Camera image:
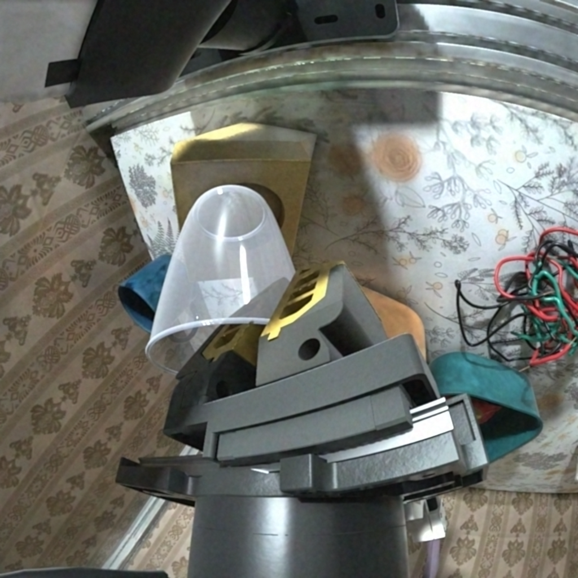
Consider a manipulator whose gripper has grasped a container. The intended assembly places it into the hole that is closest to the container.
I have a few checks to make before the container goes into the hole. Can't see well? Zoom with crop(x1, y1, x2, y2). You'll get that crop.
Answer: crop(50, 100, 310, 360)
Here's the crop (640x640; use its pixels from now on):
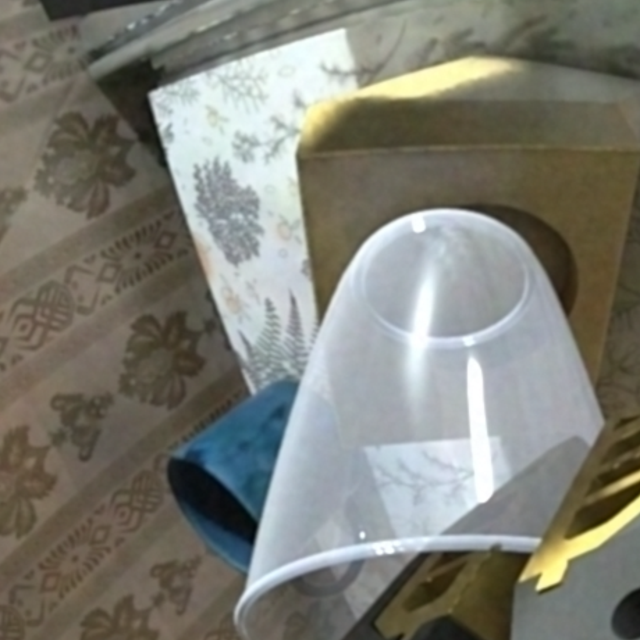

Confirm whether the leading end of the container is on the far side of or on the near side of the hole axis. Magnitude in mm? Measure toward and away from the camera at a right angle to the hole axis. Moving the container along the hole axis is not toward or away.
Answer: Near side, 9.0 mm

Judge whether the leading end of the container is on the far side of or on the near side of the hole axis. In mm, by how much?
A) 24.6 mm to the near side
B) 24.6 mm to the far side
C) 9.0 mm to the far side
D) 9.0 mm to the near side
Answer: D

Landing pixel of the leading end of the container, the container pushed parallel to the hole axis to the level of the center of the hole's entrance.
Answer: (443, 272)

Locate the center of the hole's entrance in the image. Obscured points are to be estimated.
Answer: (474, 294)

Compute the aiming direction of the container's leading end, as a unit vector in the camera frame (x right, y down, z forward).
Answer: [-0.13, -0.85, 0.52]

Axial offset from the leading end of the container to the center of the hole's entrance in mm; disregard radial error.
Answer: 4.2 mm

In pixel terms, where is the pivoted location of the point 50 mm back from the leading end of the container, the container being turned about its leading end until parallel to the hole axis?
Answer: (459, 422)

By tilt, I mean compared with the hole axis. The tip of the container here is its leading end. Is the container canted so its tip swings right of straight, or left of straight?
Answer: Right

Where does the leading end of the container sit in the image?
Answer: (444, 281)

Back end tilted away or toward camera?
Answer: away

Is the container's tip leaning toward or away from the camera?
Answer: It's leaning toward the camera.

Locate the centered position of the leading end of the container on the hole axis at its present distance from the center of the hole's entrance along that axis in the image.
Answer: (475, 303)

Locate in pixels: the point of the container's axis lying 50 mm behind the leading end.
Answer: (445, 438)

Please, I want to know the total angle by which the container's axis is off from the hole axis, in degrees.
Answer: 7°
